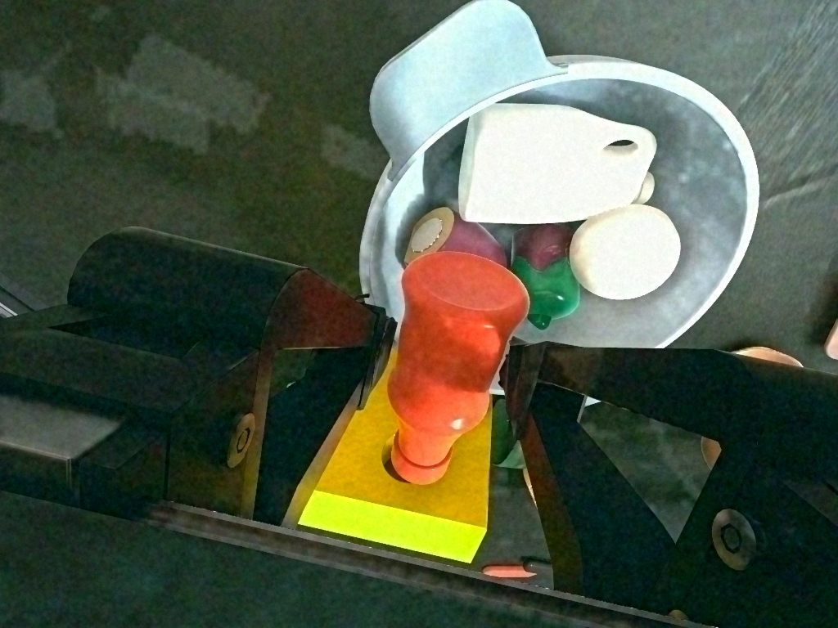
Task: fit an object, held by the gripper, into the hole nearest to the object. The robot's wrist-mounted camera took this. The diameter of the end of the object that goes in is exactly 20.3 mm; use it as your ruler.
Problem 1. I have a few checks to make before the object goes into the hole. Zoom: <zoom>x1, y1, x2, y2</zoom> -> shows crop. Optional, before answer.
<zoom>190, 210, 600, 620</zoom>
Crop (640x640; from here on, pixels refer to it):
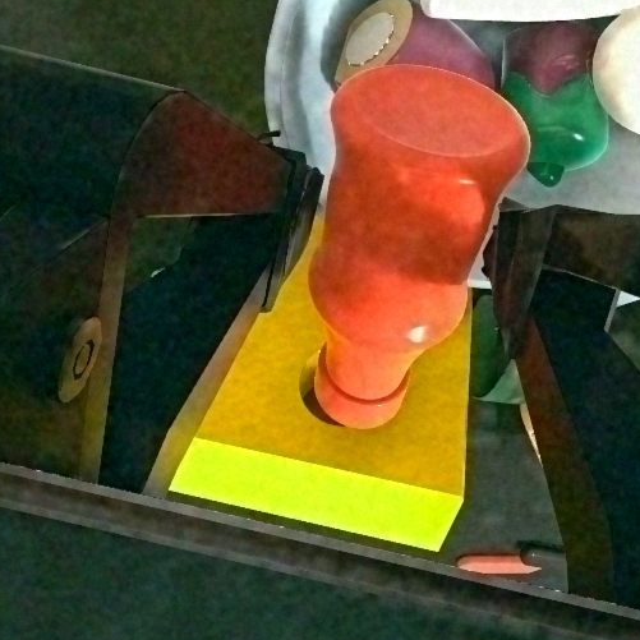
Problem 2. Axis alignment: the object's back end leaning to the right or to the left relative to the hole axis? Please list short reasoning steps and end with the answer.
Leading end at x=358, y=389
50 mm back along its center line: x=401, y=226
If it were straight, that would be at x=381, y=242
The difference has a component of 18.6 px to the right
At about 5.67 px/mm, that's 18.6 / 5.67 = 3.3 mm
Its back end leans asin(3.3 / 50) = 4° that way, so its leading end points to the left
So: Right
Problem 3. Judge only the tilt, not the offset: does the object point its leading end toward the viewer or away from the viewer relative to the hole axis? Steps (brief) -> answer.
Leading end at x=358, y=389
50 mm back along its center line: x=401, y=226
If it were straight, that would be at x=381, y=242
The difference has a component of 20.1 px away from the viewer
At about 4.17 px/mm, that's 20.1 / 4.17 = 4.8 mm
Its back end leans asin(4.8 / 50) = 6° that way, so its leading end points toward the viewer
So: Toward
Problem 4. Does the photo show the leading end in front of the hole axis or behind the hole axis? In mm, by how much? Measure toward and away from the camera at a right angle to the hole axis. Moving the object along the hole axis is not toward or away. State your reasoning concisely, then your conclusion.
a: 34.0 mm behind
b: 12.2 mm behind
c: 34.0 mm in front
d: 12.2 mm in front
Leading end at x=358, y=389, hole at x=343, y=383
Gap along the axis ≈ 20.1 mm
Pushed straight in, it lands at x=351, y=430
Its miss has a component of 45.6 px toward the viewer
Scale that way ≈ 3.73 px/mm
Offset = 45.6 / 3.73 = 12.2 mm
So: d
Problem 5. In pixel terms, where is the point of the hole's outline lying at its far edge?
x=348, y=345
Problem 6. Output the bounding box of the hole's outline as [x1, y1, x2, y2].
[299, 344, 386, 426]
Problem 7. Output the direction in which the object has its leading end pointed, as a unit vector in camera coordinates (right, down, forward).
[-0.16, 0.80, 0.58]
